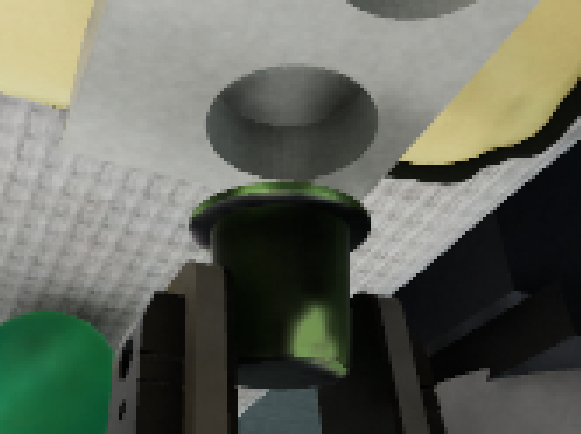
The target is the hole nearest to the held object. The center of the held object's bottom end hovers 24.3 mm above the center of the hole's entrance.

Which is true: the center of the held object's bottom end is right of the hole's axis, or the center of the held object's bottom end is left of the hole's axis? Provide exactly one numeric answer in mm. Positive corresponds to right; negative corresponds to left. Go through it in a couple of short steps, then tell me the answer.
Leading end at (280, 223), hole at (292, 127)
Gap along the axis ≈ 24.3 mm
Pushed straight in, it lands at (277, 128)
Its miss has a component of 15.0 px left
Scale that way ≈ 4.73 px/mm
Offset = 15.0 / 4.73 = 3.2 mm
So: -3.2

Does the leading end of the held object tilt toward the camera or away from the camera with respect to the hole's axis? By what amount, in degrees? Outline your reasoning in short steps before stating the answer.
Leading end at (280, 223)
20 mm back along its center line: (281, 326)
If it were straight, that would be at (283, 320)
The difference has a component of 8.1 px away from the camera
At about 2.63 px/mm, that's 8.1 / 2.63 = 3.1 mm
Its tail end leans asin(3.1 / 20) = 9° that way, so its leading end points toward the camera
So: Toward, 9 deg
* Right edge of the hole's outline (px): (378, 124)
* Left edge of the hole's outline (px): (206, 131)
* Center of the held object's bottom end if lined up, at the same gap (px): (297, 223)
